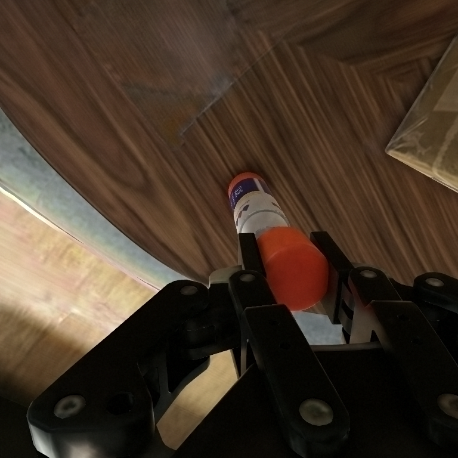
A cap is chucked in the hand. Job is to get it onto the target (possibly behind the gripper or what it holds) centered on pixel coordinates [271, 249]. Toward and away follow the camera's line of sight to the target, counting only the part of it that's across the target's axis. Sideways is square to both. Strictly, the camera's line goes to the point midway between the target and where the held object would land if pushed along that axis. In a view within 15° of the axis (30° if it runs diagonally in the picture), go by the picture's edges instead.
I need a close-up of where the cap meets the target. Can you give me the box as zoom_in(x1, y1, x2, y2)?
zoom_in(220, 190, 350, 320)
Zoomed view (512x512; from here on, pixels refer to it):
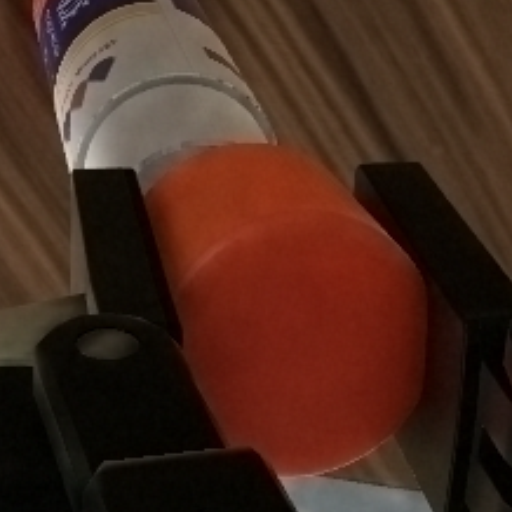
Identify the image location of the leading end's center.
(242,262)
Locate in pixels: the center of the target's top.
(201,233)
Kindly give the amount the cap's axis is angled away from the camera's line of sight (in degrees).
22°
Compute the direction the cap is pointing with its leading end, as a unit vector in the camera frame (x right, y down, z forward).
[-0.08, -0.25, 0.96]
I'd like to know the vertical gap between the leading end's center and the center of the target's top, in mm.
14.2 mm
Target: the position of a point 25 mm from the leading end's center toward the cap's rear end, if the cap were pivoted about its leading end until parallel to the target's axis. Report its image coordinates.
(294,377)
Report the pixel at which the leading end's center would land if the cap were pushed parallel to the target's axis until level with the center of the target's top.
(219,209)
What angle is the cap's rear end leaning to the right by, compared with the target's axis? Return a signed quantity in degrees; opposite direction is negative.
3
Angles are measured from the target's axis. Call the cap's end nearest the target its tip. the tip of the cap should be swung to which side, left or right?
right
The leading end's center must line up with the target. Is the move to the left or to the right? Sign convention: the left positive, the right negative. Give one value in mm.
3.0
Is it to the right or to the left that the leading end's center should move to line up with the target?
left
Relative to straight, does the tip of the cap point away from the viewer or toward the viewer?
away
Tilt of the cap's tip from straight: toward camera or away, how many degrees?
Away, 6°
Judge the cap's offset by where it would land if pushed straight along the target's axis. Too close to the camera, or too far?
Too close.
